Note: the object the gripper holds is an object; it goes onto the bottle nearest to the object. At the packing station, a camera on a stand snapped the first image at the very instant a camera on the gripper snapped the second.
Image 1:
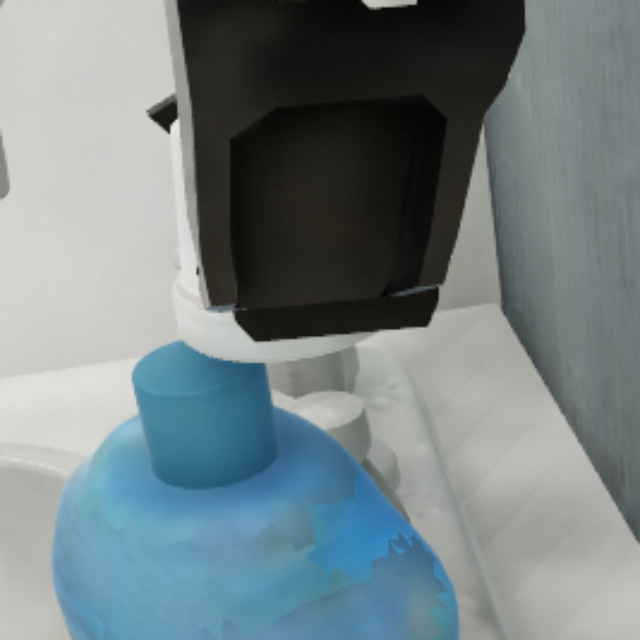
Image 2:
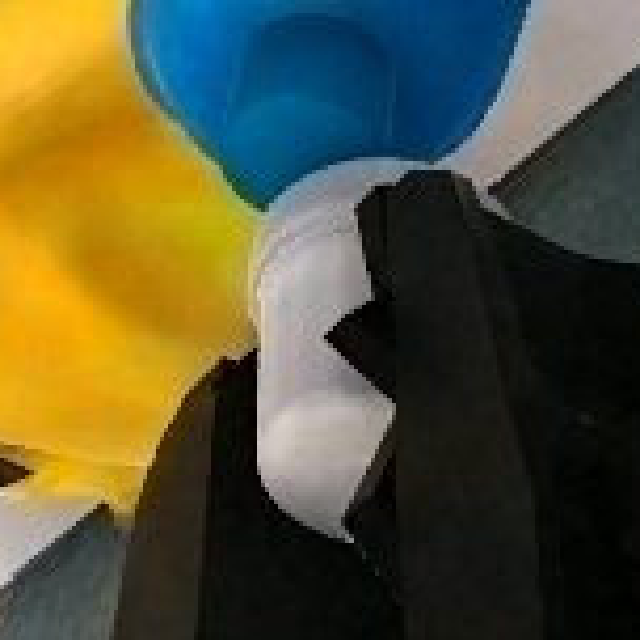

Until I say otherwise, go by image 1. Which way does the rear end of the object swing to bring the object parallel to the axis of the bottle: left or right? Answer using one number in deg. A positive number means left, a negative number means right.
1

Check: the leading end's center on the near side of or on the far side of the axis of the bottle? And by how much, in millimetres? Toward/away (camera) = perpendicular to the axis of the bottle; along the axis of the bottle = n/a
1 mm to the near side

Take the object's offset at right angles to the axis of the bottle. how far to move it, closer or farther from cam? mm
farther, 1 mm
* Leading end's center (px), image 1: [288, 316]
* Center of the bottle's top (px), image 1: [196, 360]
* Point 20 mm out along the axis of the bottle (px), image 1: [164, 197]
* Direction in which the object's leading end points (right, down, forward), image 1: [0.19, 0.93, 0.30]
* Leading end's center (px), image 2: [389, 260]
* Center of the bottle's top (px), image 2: [301, 162]
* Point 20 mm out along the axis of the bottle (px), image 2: [274, 325]
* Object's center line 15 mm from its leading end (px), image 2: [379, 386]
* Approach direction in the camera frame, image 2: [0.08, -0.56, 0.82]
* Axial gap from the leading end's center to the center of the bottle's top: 4 mm
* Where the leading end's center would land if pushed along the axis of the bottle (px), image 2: [392, 230]
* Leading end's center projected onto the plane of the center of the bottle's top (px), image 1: [294, 347]

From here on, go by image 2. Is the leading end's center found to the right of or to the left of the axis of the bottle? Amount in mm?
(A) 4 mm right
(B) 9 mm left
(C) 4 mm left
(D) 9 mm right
D

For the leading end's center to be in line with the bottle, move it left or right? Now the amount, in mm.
9 mm left
